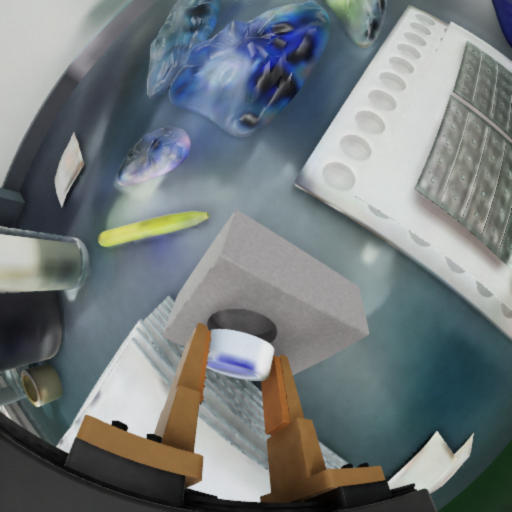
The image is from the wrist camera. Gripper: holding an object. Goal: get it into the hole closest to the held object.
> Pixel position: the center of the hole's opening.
(241, 330)
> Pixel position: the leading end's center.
(240, 343)
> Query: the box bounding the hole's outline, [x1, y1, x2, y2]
[207, 308, 277, 348]
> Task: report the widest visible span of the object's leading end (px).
69
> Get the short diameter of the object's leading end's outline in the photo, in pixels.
20
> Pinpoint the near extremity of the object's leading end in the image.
(241, 331)
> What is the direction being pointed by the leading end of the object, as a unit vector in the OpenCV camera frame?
[0.22, -0.77, 0.60]
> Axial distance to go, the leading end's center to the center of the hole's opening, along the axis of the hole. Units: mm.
6.9 mm
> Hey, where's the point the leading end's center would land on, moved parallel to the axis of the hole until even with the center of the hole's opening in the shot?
(242, 331)
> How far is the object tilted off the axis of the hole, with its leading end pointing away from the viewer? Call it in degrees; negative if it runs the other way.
-12.8
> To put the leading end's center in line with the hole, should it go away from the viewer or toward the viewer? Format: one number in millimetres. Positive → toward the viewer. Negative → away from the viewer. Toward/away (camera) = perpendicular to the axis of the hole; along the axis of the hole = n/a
0.3
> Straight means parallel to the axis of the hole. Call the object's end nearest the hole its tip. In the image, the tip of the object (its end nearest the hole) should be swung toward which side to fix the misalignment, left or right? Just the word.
left
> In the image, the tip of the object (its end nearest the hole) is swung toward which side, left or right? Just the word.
right
